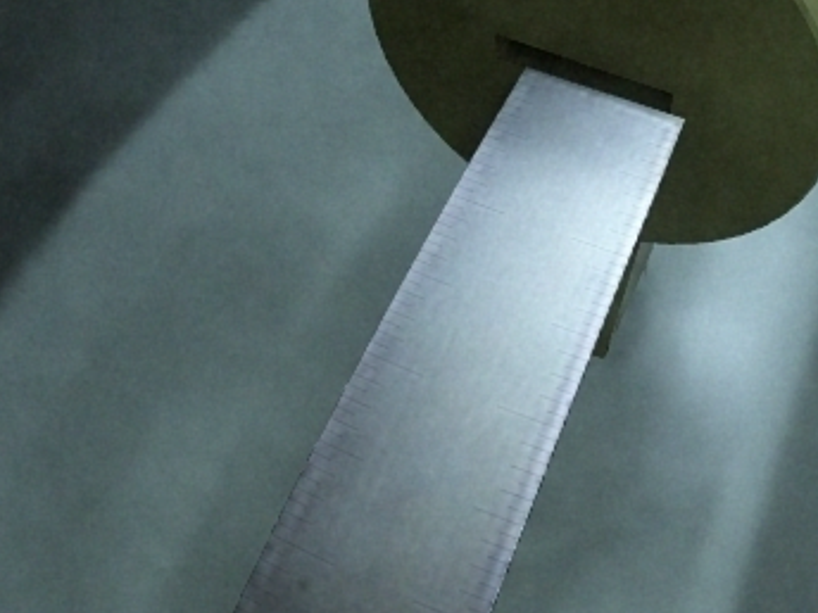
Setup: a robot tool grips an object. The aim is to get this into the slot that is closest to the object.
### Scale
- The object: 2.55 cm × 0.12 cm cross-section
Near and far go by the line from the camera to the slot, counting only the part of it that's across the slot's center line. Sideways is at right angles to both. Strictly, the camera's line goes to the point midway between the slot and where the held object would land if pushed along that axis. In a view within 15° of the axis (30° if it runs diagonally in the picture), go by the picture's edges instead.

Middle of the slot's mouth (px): (581, 75)
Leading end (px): (604, 94)
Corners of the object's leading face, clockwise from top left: (525, 65), (686, 118), (685, 123), (525, 70)
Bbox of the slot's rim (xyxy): [495, 33, 673, 117]
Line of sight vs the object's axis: 50.7 deg
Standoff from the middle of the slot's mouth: 3.4 mm
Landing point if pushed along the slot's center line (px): (612, 79)
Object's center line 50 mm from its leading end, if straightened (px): (447, 372)
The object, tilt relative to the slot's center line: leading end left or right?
Left
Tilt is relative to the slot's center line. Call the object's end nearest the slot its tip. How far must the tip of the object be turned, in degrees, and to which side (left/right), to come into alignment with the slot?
2.8 degrees, right
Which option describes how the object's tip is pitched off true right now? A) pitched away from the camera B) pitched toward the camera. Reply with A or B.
B
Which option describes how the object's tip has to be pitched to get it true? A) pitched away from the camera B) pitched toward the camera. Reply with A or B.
A
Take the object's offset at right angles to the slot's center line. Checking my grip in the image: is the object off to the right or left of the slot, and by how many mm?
Right, 4.5 mm
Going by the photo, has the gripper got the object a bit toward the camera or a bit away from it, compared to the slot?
A bit toward the camera, 2.9 mm.
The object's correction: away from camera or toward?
Away from the camera.
